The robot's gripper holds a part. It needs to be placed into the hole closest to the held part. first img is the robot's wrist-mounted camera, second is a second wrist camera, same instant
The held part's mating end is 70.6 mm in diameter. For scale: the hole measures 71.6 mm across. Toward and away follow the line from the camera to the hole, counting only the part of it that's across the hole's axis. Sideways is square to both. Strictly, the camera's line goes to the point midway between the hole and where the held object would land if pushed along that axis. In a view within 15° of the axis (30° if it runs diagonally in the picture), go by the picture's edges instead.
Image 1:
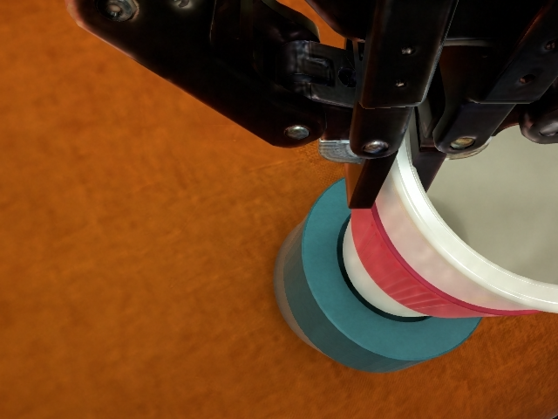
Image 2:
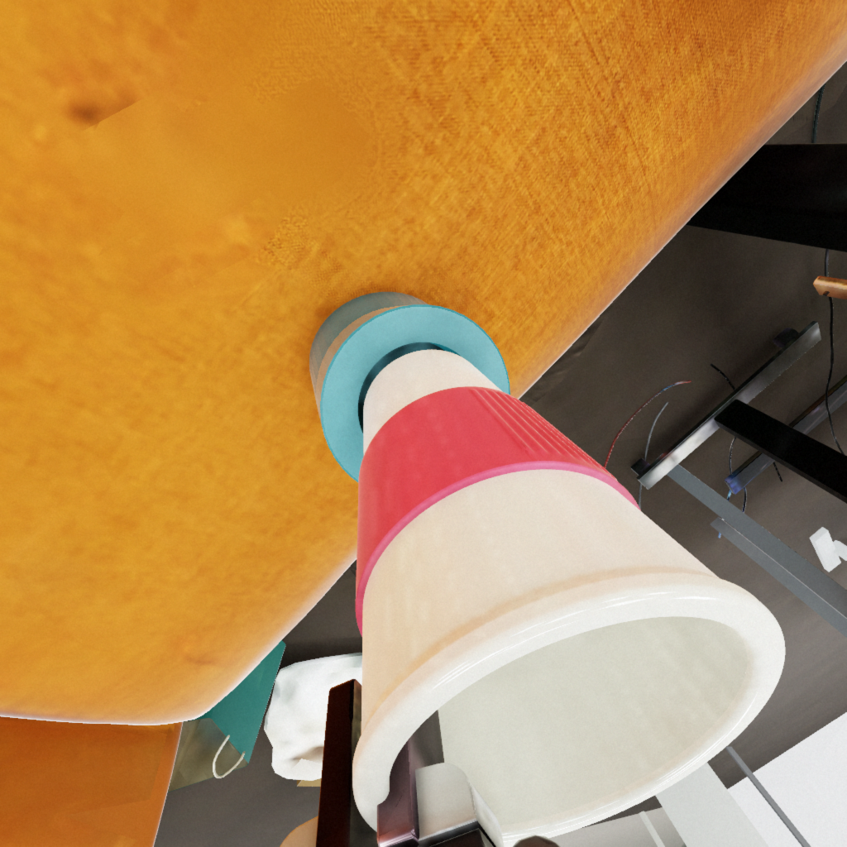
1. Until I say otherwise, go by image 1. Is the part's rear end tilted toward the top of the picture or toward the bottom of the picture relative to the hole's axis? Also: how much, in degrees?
0°
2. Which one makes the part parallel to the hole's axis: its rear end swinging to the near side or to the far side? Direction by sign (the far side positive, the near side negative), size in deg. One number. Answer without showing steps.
14
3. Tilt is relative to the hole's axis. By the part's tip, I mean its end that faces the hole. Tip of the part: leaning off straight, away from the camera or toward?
Away
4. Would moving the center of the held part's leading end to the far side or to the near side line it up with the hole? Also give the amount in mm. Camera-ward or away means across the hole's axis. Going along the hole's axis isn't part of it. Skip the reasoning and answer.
0 mm
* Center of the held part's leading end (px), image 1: x=405, y=252
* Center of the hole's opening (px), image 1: x=399, y=257
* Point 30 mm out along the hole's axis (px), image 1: x=423, y=237
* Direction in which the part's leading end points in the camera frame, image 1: [-0.03, 0.27, 0.96]
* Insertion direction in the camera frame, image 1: [-0.22, 0.41, 0.89]
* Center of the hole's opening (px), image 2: x=422, y=407
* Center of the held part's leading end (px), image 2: x=427, y=410
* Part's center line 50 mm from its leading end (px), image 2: x=449, y=460
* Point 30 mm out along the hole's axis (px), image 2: x=440, y=420
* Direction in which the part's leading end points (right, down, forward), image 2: [-0.18, -0.46, 0.87]
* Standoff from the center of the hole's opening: 8 mm
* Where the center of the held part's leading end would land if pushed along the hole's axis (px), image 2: x=422, y=407
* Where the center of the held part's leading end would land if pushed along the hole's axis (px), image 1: x=399, y=257
